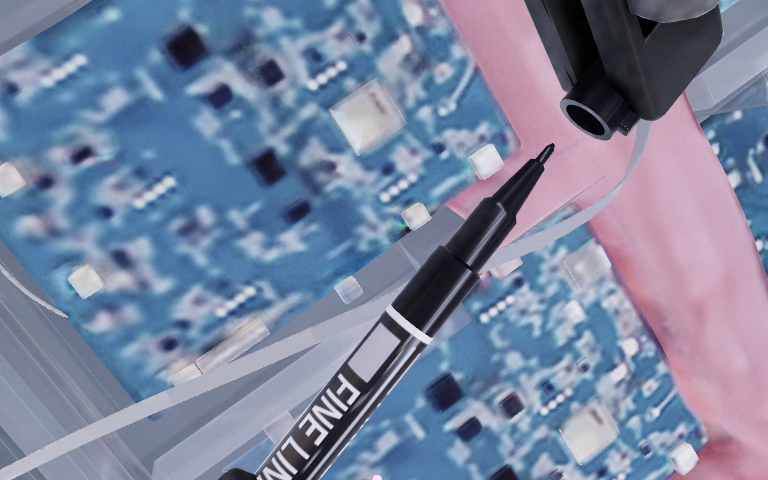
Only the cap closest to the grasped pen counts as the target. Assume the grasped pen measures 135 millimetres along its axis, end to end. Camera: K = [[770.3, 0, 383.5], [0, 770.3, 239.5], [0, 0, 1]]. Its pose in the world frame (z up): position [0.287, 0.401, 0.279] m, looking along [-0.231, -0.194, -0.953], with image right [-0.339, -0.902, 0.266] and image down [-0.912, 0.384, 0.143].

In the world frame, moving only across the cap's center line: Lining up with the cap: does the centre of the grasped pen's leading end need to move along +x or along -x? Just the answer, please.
-x

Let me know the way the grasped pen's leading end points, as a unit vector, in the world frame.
[0.51, -0.85, 0.10]

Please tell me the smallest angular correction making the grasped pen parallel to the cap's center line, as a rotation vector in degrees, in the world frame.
[7, 4, -4]

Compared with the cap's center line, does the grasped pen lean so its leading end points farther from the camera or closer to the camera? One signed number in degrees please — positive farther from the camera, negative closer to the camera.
-8

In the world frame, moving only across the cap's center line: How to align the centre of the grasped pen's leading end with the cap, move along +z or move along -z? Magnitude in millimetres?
0.8 mm +z

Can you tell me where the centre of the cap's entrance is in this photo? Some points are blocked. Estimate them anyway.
(585, 119)

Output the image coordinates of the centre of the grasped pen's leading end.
(553, 144)

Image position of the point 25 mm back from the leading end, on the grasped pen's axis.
(464, 254)

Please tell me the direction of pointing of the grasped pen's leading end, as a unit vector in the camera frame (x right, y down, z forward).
[0.62, -0.78, -0.04]

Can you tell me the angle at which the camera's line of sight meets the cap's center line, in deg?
68

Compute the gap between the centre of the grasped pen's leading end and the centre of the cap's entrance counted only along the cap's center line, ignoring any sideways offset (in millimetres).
7.0

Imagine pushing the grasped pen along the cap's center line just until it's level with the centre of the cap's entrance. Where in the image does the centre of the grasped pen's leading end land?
(577, 114)

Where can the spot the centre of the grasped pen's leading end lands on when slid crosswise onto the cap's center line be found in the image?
(561, 149)
